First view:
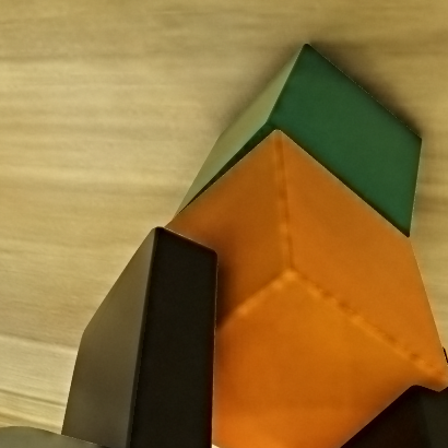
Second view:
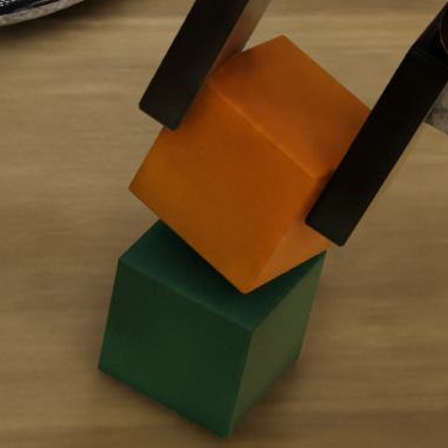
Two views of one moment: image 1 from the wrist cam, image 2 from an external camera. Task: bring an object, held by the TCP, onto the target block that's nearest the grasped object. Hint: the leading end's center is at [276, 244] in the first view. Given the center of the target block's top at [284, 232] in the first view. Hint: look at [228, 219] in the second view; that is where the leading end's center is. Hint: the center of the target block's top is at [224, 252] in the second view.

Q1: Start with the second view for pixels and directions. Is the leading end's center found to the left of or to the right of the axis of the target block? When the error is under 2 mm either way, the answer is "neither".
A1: neither

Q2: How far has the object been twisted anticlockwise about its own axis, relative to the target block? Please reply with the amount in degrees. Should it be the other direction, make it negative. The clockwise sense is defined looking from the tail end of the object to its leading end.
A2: -8

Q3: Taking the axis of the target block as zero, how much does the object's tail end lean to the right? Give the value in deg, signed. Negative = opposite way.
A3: 15

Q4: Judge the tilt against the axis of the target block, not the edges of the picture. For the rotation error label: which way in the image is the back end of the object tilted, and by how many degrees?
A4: Right, 15°

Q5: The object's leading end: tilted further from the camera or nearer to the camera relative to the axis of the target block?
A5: Nearer

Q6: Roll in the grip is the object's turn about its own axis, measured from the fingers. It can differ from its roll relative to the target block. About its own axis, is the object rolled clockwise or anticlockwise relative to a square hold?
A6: Clockwise

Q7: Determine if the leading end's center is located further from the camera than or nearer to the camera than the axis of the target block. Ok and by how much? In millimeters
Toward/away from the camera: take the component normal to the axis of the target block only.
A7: Further, 2.2 mm

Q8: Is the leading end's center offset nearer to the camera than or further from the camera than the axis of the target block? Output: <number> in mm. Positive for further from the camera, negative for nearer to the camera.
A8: 2.2
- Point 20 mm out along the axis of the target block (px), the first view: [246, 335]
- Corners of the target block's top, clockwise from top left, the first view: [266, 121], [412, 237], [298, 321], [166, 225]
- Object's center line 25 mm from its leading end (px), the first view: [288, 391]
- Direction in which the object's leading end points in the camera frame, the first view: [-0.06, -0.52, 0.85]
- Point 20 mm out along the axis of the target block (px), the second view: [245, 159]
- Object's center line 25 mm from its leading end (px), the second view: [298, 105]
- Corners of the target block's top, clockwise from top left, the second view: [116, 257], [197, 179], [329, 247], [252, 330]
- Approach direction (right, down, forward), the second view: [-0.14, 0.76, 0.64]
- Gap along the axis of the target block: 5.3 mm
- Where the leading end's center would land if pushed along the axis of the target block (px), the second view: [223, 243]
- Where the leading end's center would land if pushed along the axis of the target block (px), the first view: [285, 220]

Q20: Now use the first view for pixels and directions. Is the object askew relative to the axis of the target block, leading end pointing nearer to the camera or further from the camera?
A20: Further
